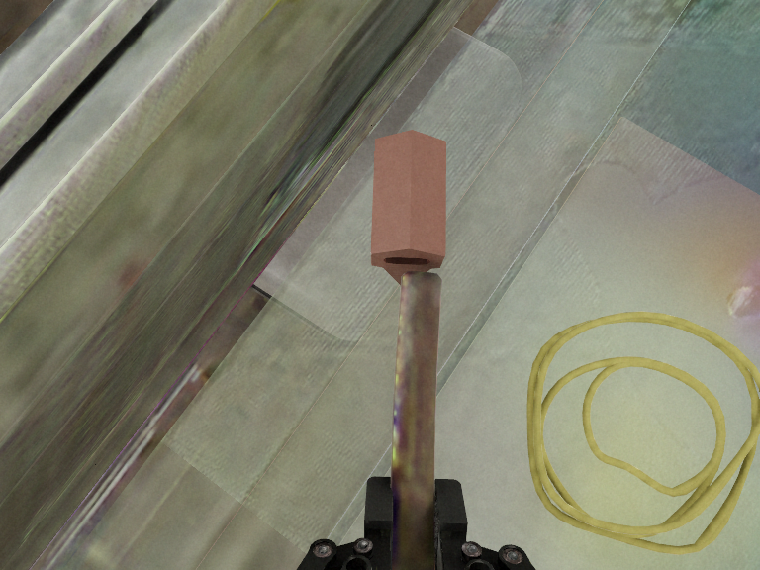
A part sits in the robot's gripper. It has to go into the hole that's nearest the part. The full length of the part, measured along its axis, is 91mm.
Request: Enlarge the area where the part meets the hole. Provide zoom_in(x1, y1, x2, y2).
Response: zoom_in(350, 190, 560, 400)
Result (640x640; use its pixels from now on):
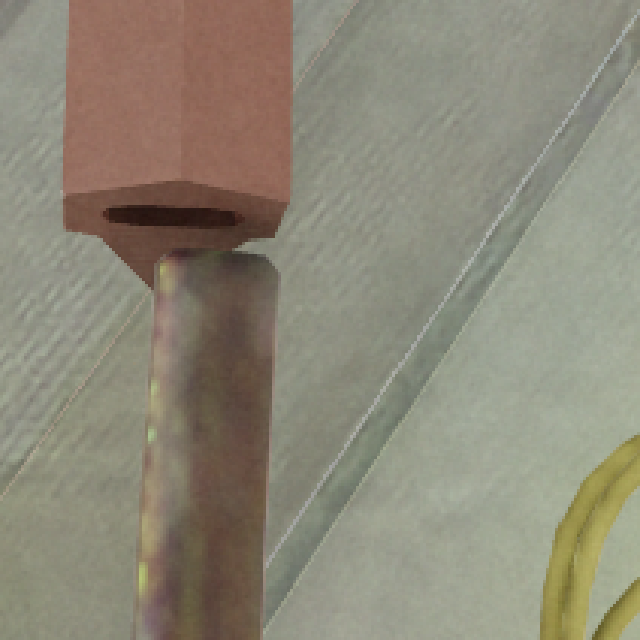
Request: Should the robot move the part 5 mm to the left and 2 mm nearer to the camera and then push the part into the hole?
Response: Not yet. Tilt the part's back end 3° nearer to the camera, pivoting on its leading end. Then make that move, and push it straight in.
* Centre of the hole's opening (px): (172, 217)
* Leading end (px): (216, 253)
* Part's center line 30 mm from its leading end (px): (207, 543)
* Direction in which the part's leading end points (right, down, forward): [0.04, -0.98, 0.20]
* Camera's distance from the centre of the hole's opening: 18.0 cm
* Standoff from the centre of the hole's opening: 3 mm
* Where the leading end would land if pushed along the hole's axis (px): (217, 222)
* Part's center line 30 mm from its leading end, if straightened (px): (212, 542)
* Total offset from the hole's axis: 5 mm
